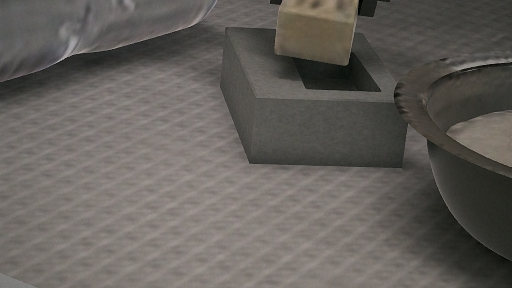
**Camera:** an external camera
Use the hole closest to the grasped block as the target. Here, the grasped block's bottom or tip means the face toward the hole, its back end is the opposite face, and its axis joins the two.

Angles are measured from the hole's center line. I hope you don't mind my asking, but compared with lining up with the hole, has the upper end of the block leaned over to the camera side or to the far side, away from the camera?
Camera side

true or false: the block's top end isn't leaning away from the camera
true

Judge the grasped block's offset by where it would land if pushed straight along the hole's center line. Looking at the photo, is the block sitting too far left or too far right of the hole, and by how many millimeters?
Too far left, 6.1 mm

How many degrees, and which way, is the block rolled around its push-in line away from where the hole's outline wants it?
17° clockwise.

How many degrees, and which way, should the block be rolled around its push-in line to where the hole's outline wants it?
17° counterclockwise.

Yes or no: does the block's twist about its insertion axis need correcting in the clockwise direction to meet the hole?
No

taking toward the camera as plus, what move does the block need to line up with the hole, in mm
+4.1 mm

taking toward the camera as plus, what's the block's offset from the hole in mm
-4.1 mm
